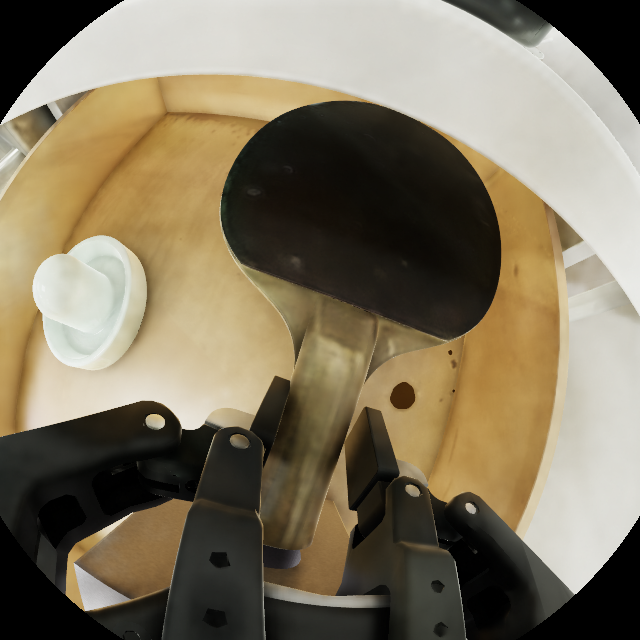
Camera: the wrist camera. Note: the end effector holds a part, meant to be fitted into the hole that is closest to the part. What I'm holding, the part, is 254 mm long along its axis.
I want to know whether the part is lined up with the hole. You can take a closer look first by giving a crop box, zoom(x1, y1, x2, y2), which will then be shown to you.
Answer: zoom(100, 230, 480, 610)
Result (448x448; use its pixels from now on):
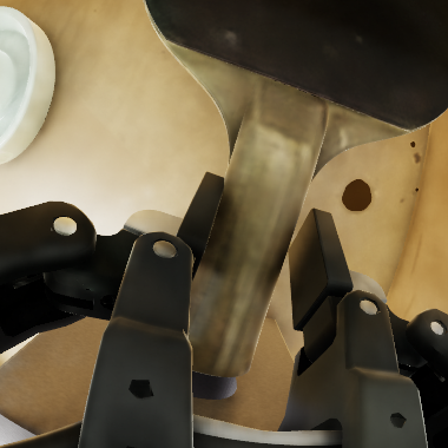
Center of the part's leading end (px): [202, 355]
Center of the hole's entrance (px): [188, 371]
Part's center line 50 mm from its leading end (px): [247, 233]
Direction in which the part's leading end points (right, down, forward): [-0.32, 0.92, -0.24]
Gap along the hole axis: 8 mm
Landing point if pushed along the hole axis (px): [197, 371]

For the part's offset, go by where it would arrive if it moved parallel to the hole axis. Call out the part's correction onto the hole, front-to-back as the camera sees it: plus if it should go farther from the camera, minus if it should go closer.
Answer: -2 mm

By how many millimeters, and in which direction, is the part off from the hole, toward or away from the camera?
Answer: 2 mm away from the camera
